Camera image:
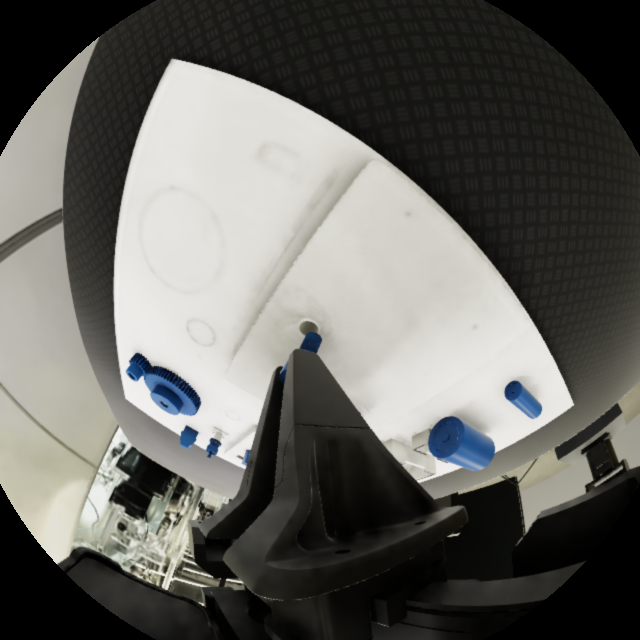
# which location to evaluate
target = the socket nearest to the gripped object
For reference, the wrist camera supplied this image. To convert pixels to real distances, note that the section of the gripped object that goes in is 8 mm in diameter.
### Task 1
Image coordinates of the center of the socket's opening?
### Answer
(308, 329)
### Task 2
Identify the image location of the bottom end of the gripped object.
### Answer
(313, 338)
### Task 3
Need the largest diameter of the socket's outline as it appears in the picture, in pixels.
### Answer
19 px
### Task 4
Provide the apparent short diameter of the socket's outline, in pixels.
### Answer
15 px
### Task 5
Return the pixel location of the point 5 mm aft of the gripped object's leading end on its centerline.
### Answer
(310, 345)
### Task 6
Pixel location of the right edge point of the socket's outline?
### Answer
(317, 332)
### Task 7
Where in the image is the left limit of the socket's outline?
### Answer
(299, 326)
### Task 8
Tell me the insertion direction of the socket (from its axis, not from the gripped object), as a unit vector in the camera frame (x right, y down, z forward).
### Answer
[0.16, -0.58, 0.80]
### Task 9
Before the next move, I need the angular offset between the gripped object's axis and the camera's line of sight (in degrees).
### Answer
41°
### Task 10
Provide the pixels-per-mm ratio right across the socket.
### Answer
2.1
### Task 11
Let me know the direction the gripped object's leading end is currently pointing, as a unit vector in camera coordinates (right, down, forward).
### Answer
[0.25, -0.54, 0.80]
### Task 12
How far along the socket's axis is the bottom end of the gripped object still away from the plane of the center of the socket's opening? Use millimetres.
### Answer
1.4 mm
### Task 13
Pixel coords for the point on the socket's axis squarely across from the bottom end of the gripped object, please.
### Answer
(308, 331)
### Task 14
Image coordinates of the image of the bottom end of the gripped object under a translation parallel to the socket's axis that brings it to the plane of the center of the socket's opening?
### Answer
(314, 336)
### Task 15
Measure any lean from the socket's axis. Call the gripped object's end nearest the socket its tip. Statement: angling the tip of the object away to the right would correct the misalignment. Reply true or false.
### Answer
false
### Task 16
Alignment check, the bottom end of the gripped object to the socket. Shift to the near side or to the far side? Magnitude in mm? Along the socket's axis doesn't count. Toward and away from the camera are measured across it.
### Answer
near side, 3.3 mm
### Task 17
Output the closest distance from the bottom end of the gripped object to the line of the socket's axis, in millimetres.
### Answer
4.9 mm
